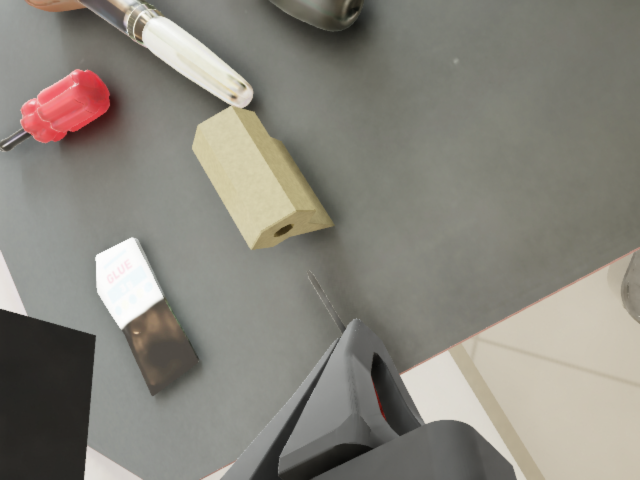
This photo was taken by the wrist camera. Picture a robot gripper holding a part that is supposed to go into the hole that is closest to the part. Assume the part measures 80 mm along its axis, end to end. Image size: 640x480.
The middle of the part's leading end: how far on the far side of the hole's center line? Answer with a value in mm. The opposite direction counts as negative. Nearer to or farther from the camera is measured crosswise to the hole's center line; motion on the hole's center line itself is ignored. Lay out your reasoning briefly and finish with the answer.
Leading end at (307, 270), hole at (284, 230)
Gap along the axis ≈ 14.5 mm
Pushed straight in, it lands at (287, 236)
Its miss has a component of 6.7 px to the far side
Scale that way ≈ 0.76 px/mm
Offset = 6.7 / 0.76 = 8.8 mm
=> +8.8
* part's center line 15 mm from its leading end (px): (329, 306)
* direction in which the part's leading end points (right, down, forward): [-0.51, -0.83, 0.23]
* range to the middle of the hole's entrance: 16.9 cm
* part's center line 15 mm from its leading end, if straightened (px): (329, 306)
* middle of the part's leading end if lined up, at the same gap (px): (305, 265)
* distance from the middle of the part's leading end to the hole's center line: 8.9 mm
